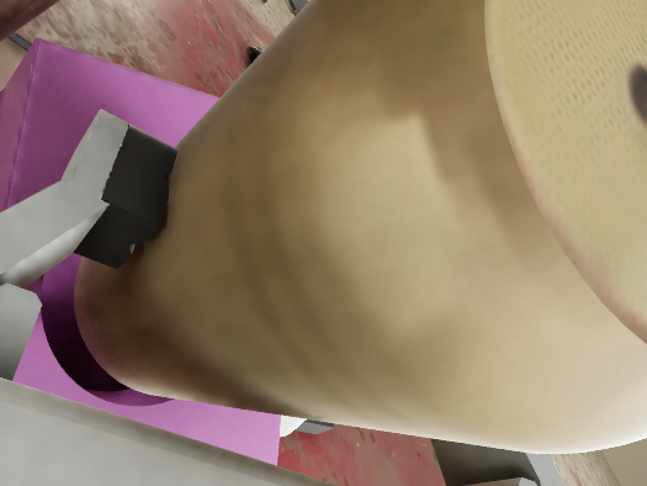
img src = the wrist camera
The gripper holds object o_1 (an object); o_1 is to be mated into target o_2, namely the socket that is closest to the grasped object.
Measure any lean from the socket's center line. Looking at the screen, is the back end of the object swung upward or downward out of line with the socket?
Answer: upward

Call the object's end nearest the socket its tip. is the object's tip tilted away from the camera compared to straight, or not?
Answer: yes

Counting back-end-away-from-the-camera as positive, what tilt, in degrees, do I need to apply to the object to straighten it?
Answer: 4 degrees

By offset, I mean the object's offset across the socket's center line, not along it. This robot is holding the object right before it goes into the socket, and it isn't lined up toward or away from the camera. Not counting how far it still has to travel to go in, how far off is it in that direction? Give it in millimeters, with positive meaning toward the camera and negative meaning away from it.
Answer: -3.4 mm
